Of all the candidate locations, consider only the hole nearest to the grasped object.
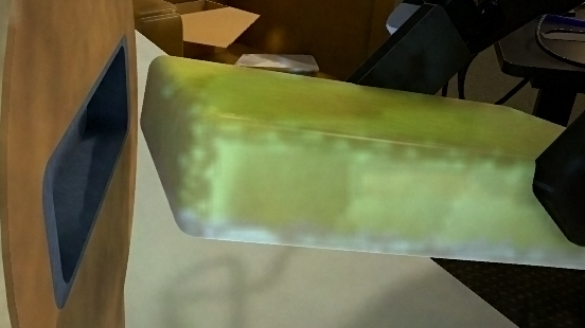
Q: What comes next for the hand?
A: Swing the grasped object's tail end 5 deg up in the image and 16 deg toward the camera, pivoting on its leading end. Turn it 9 deg counterclockwise, as seen from its tail end. Move the grasped object 0.004 m down in the image and 0.007 m toward the camera. Then slide it straight in.
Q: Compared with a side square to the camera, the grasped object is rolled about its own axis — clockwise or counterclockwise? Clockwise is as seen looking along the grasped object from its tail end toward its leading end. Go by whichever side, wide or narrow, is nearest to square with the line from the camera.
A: counterclockwise
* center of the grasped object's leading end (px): (158, 126)
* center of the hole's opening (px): (100, 142)
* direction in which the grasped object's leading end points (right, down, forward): [-0.97, -0.11, -0.21]
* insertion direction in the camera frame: [-1.00, -0.03, 0.08]
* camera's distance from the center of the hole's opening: 12.4 cm
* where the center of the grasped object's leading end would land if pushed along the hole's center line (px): (107, 124)
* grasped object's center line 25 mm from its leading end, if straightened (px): (272, 129)
